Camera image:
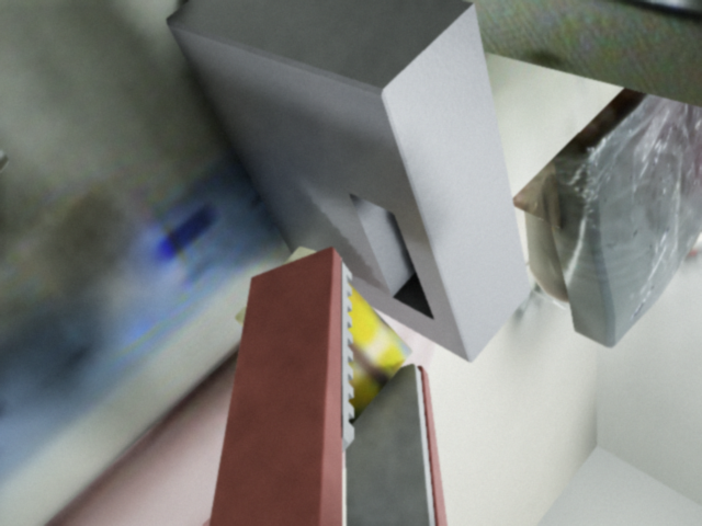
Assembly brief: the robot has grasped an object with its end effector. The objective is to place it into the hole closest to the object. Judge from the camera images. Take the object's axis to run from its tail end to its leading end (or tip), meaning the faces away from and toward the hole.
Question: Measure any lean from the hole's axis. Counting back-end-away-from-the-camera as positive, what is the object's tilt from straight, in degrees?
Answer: 7 degrees
